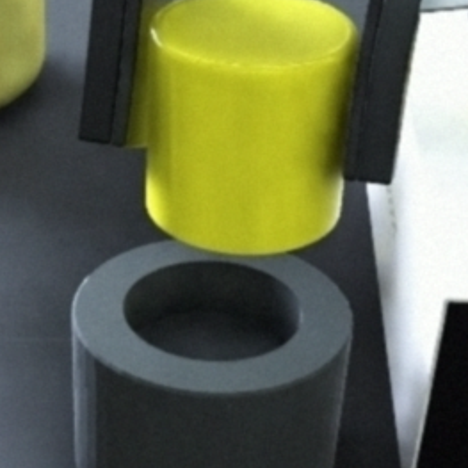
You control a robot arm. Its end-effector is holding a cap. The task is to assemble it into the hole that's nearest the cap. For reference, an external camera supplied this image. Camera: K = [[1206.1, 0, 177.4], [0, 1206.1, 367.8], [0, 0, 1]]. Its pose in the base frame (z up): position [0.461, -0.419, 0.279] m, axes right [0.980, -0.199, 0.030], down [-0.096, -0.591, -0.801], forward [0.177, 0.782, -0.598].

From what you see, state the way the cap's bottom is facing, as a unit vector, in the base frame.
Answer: [0.01, 0.02, -1.00]
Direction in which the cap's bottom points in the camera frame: [-0.02, 0.79, 0.61]
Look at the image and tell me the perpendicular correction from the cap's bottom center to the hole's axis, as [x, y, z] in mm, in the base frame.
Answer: [-1.4, 9.8, 0.0]
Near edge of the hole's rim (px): (208,361)
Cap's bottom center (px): (243,203)
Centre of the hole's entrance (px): (212,308)
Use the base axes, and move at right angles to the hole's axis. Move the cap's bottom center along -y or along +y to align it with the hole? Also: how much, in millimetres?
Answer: +y, 9.8 mm
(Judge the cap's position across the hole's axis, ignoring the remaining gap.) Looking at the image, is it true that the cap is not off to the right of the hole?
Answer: No
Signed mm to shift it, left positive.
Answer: 3.9 mm
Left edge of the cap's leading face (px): (146,198)
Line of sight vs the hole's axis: 56 deg
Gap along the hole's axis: 26.1 mm
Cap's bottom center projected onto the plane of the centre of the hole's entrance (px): (233,339)
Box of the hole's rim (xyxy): [123, 260, 302, 361]
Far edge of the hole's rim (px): (216,261)
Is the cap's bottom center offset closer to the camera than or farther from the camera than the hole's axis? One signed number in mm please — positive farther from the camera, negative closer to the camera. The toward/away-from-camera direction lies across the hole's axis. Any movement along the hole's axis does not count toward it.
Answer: -9.1
